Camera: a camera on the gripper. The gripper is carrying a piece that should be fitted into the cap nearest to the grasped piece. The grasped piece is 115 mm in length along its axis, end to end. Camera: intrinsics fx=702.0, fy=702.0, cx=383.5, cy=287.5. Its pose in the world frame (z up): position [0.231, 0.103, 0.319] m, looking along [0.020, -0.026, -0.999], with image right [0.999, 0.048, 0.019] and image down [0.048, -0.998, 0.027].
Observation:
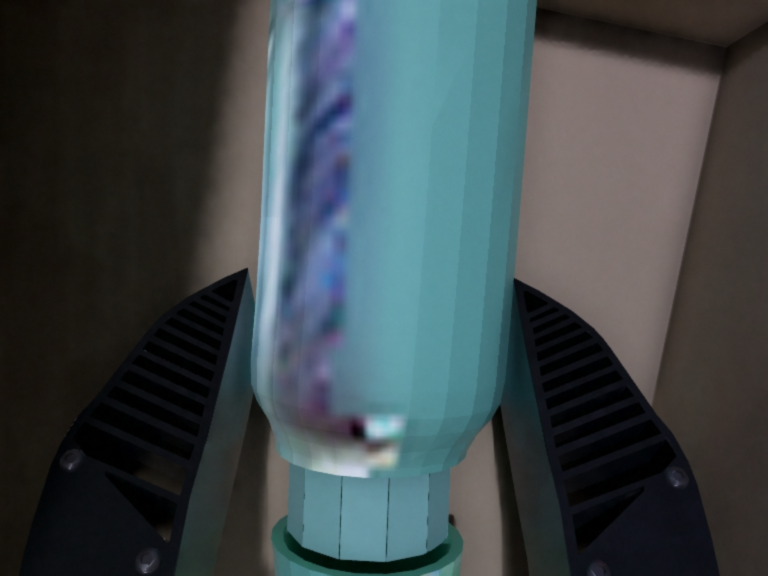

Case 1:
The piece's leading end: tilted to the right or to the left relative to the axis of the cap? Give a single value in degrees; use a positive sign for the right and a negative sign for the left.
1
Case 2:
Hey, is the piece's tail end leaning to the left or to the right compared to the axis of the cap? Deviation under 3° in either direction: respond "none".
none
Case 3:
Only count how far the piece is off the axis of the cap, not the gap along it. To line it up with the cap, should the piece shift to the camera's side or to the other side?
the camera's side
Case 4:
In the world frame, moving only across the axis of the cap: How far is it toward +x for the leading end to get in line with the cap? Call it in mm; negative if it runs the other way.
0
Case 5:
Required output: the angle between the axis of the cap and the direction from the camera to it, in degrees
67°
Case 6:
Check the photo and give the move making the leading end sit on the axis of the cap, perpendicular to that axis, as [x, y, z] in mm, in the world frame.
[-0.1, 0.0, 1.5]
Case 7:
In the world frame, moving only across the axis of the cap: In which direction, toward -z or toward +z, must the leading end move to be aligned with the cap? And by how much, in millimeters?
+z, 2 mm
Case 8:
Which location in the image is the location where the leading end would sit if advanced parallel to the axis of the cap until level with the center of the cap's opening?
[368, 531]
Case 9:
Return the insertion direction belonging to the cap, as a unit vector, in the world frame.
[0.00, -1.00, -0.03]
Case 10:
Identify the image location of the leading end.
[368, 526]
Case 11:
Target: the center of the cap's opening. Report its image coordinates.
[367, 534]
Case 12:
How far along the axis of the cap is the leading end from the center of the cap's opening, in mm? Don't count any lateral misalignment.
1 mm
